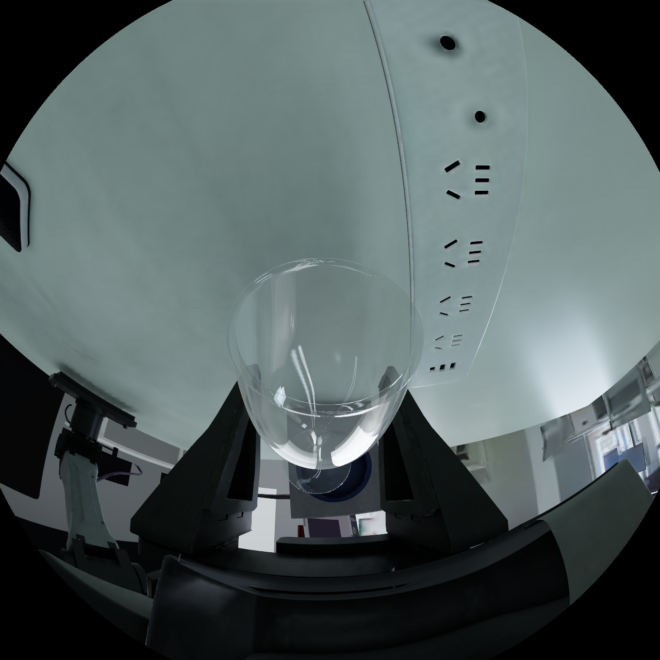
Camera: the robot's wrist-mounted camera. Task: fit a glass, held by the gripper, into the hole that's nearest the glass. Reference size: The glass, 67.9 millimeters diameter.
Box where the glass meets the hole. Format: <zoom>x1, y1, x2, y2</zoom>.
<zoom>130, 270, 420, 560</zoom>
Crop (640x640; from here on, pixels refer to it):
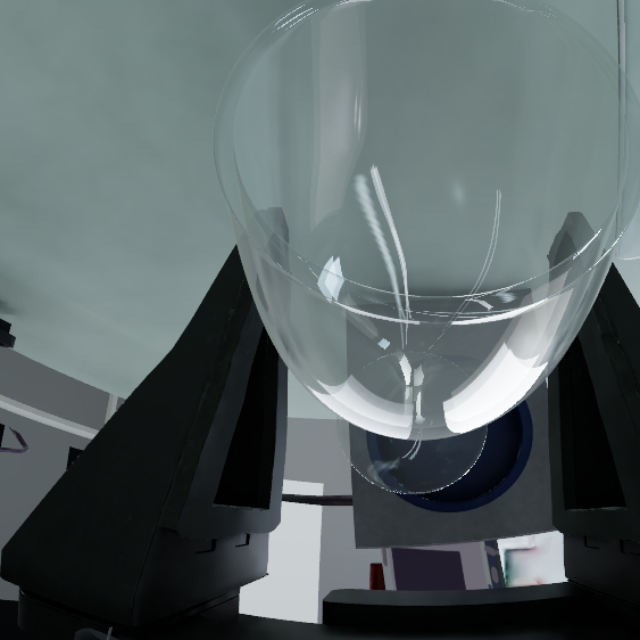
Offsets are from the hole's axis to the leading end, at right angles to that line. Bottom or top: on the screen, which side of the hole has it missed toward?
top
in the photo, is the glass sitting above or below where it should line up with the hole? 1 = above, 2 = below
1
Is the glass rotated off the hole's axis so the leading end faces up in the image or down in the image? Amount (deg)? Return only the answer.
down, 1°
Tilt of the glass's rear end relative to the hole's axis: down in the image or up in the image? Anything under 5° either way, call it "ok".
ok
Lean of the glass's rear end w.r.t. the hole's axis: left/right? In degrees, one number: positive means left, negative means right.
-6
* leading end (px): (412, 422)
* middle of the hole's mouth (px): (449, 432)
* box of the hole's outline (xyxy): [376, 364, 522, 502]
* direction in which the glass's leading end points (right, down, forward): [-0.06, 0.63, 0.78]
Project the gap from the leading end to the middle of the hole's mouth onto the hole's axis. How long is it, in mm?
Hard to tell from nearly end-on: about 0 to 16 mm. A look from the side would settle it.
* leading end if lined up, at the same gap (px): (448, 429)
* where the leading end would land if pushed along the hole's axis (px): (414, 425)
